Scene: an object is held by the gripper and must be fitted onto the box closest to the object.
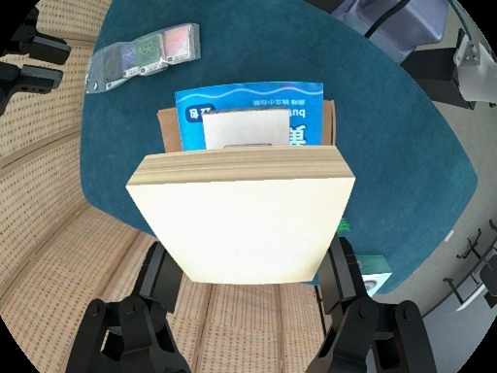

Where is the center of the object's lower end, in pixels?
(245, 218)
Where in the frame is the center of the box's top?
(249, 176)
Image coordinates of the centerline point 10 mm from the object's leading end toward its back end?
(244, 236)
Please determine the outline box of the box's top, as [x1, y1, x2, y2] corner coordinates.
[201, 108, 290, 228]
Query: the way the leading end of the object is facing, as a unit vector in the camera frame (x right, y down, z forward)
[0.03, -0.65, 0.76]
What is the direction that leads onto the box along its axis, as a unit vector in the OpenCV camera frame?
[0.04, -0.46, 0.89]
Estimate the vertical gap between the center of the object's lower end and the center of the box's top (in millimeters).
75.3
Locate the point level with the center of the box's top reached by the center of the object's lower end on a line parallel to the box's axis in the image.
(250, 162)
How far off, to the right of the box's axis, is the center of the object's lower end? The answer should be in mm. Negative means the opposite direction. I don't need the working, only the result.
0.0
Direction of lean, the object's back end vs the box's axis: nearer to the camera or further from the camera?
further
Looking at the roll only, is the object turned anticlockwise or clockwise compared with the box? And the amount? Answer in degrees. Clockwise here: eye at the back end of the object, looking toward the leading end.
1 degree anticlockwise
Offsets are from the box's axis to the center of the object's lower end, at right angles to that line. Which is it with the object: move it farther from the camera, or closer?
Move it farther from the camera, 13.0 mm.
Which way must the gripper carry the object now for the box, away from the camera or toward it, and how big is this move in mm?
Away from the camera, 13.0 mm.
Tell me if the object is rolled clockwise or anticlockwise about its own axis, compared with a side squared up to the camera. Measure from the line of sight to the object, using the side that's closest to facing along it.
anticlockwise
